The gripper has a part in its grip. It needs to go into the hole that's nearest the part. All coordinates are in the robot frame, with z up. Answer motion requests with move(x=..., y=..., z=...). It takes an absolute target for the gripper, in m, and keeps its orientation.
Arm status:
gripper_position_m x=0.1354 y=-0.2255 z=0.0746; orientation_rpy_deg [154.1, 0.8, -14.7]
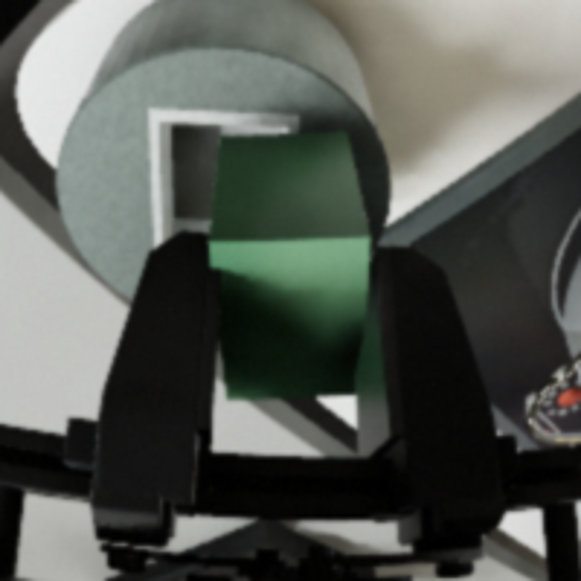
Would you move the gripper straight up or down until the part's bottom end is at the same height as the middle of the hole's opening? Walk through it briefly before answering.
Now at x=0.1354 y=-0.2255 z=0.0746
Move by x=0.0000 y=0.0000 z=-0.0043
x: 0.1354 + 0.0000 = 0.1354
y: -0.2255 + 0.0000 = -0.2255
z: 0.0746 - 0.0043 = 0.0703
Answer: move(x=0.1354, y=-0.2255, z=0.0703)
